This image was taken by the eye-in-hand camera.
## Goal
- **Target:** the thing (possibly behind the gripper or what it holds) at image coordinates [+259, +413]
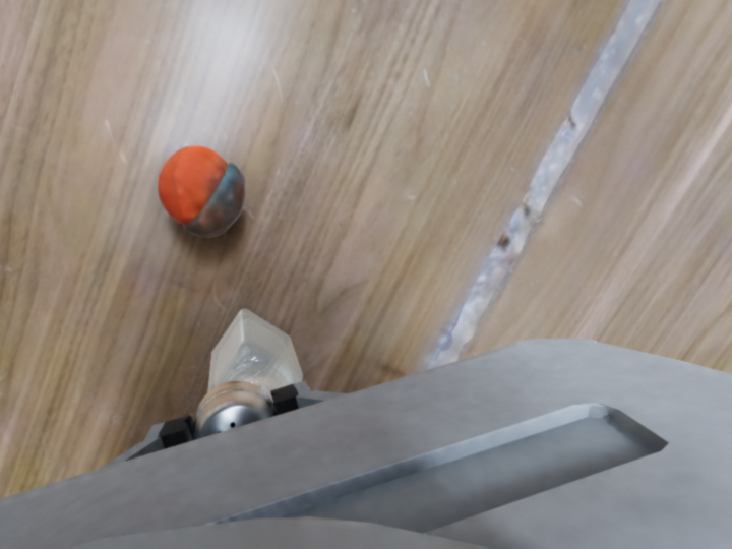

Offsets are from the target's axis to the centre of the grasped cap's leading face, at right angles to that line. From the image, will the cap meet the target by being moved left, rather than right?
No
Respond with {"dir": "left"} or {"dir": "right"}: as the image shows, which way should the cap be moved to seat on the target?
{"dir": "right"}
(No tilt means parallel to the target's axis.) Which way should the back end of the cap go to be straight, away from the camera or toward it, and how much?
Away from the camera, 7 degrees.
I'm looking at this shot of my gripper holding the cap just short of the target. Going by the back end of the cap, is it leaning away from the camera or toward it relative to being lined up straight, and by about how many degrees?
Toward the camera, 7°
